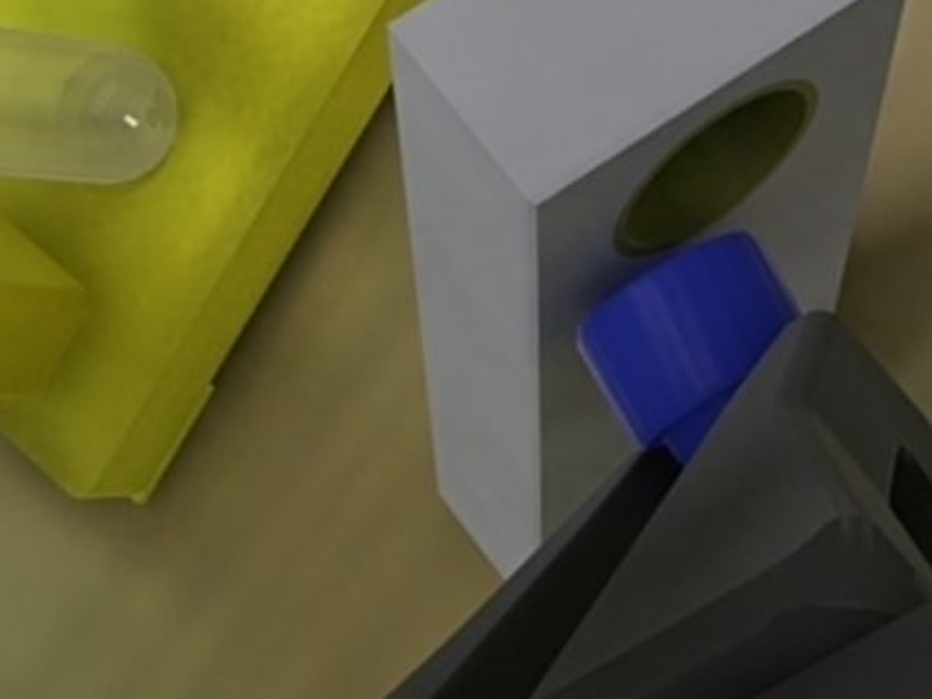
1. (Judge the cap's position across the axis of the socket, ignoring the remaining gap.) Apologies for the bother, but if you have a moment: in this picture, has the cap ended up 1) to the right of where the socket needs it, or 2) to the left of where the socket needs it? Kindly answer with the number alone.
2

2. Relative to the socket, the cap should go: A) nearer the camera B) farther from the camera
A

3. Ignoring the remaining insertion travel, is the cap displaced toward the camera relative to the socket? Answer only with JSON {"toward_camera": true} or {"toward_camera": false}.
{"toward_camera": false}

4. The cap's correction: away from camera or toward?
Toward the camera.

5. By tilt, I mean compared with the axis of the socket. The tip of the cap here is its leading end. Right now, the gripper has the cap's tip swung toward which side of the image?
Right

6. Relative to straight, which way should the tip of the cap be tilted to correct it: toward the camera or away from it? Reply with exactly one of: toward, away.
away
